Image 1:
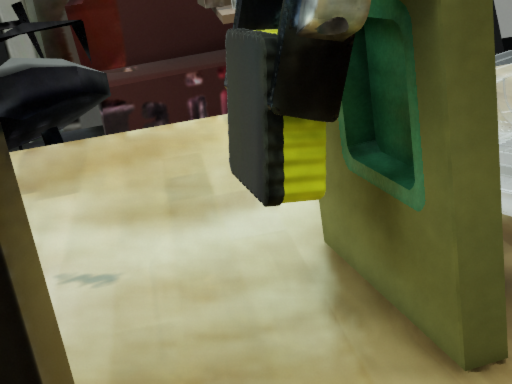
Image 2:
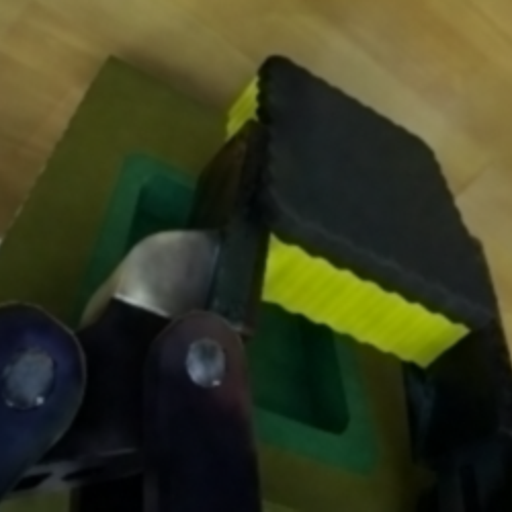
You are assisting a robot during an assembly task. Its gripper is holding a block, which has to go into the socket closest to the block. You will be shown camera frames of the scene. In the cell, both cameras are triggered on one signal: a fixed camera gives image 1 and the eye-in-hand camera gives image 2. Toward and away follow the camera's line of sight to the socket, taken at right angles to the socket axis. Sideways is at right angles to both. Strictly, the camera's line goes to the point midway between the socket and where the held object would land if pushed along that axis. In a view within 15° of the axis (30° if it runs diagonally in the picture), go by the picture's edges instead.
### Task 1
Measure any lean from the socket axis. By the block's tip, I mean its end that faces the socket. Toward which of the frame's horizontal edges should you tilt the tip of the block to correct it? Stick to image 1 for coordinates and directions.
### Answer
Toward the top edge

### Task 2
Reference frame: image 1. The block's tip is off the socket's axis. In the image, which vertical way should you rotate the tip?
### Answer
Up

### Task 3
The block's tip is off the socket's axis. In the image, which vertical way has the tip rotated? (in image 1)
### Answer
Down

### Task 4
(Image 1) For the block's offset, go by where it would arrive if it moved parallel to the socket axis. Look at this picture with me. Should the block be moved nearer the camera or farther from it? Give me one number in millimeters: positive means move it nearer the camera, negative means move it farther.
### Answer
+7.4 mm

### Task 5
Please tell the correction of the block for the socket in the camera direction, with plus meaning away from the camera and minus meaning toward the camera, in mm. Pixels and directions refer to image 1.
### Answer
-7.4 mm

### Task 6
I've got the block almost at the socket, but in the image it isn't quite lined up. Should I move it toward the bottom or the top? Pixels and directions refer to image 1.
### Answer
bottom

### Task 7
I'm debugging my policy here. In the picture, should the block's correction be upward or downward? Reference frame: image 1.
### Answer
Downward

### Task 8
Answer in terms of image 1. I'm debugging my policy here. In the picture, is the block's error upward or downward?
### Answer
Upward
